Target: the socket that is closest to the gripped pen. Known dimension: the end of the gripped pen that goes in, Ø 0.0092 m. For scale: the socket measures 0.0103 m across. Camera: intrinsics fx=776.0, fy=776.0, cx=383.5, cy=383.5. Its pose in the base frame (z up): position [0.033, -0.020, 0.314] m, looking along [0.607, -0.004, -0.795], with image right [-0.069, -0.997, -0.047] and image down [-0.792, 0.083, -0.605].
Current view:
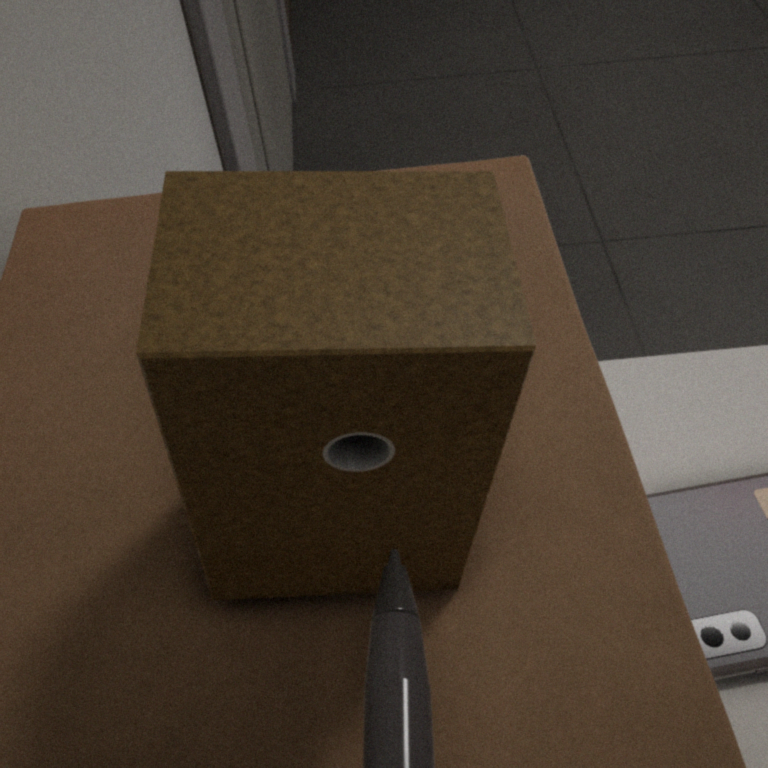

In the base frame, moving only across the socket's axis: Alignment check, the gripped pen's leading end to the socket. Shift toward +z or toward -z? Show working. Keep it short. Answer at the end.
Move to the right ≈ -4.5 mm, along [0.00, -1.00, -0.02]
Move further from the camera ≈ -3.3 mm, along [0.00, 0.02, -1.00]
z: -4.5 × -0.02 + -3.3 × -1.0 = 3.4 mm
Answer: +z
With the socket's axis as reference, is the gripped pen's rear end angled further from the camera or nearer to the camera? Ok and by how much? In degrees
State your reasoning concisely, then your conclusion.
If it were straight, the gripped pen would be seen about 65° from end-on
It's seen about 60° from end-on
Its rear end leans 65 - 60 = 5° nearer to the camera, so its leading end points further from the camera
Answer: Nearer, 5°
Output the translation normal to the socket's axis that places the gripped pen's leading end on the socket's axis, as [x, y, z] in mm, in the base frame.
[0.0, 4.5, 3.4]
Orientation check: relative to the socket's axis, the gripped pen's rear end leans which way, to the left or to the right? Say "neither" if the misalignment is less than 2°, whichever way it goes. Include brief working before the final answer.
Leading end at (394, 549)
30 mm back along its center line: (398, 753)
If it were straight, that would be at (411, 757)
The difference has a component of 12.6 px to the left
At about 7.63 px/mm, that's 12.6 / 7.63 = 1.7 mm
Its rear end leans asin(1.7 / 30) = 3° that way, so its leading end points to the right
Answer: Left
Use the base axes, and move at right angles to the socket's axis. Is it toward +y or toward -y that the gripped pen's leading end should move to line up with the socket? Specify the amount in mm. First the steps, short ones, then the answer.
Move to the right ≈ -4.5 mm, along [0.00, -1.00, -0.02]
Move further from the camera ≈ -3.3 mm, along [0.00, 0.02, -1.00]
y: -4.5 × -1.0 + -3.3 × 0.02 = 4.4 mm
Answer: +y, 4.4 mm
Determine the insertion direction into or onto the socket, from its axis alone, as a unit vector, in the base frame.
[1.00, 0.00, 0.00]
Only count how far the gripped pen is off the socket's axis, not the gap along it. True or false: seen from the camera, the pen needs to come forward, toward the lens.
True
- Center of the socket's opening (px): (358, 452)
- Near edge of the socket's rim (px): (357, 435)
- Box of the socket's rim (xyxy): [327, 435, 390, 469]
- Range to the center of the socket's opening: 12.9 cm
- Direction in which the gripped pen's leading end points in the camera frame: [-0.01, -0.74, 0.67]
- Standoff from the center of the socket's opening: 16.1 mm
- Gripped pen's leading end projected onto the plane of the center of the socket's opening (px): (386, 461)
